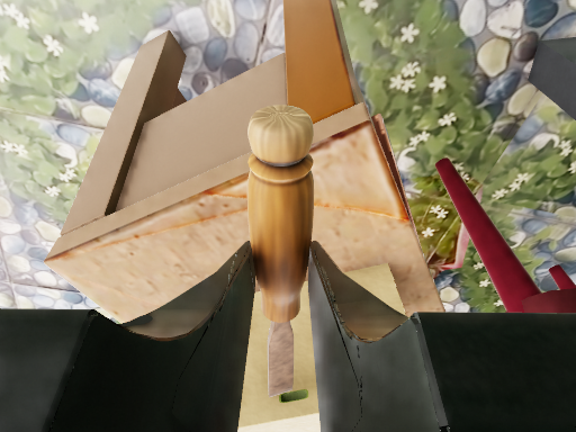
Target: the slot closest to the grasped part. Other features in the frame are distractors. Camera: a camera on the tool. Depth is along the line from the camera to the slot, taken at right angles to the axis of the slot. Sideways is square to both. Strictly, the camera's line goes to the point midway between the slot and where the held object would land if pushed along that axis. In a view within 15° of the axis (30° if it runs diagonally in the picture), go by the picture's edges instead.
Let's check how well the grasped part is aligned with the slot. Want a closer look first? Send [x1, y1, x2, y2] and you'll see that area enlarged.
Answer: [240, 310, 360, 430]
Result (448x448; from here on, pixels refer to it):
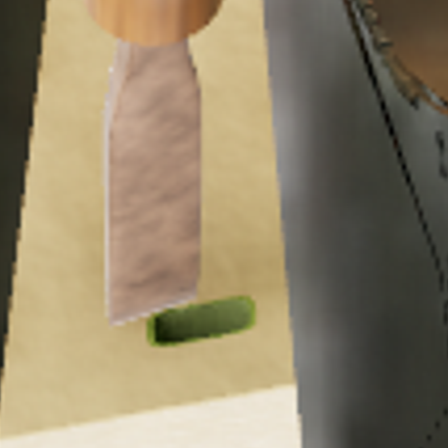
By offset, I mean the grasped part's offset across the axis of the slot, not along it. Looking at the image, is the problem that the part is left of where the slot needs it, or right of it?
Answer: It's left of it.
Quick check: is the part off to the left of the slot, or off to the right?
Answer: It's off to the left.
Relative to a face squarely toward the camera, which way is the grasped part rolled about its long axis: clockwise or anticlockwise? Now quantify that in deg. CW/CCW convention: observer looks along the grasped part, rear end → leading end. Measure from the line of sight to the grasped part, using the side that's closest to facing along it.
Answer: anticlockwise, 19°
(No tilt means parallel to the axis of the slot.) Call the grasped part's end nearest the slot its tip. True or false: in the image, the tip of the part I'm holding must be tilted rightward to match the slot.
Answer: True
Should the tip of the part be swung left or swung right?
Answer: It should be swung right.
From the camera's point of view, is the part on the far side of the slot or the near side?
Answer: The far side
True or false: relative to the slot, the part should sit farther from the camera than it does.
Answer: False
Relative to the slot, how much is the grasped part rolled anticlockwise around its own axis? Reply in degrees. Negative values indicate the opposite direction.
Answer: 16
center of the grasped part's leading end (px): (153, 311)
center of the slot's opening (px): (201, 321)
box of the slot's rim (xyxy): [153, 299, 250, 344]
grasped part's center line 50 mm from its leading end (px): (155, 101)
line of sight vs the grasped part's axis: 27°
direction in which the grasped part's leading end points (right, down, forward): [-0.02, 0.77, 0.64]
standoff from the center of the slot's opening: 4.2 mm
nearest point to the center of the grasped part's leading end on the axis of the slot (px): (194, 307)
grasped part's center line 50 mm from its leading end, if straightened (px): (40, 113)
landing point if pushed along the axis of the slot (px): (161, 325)
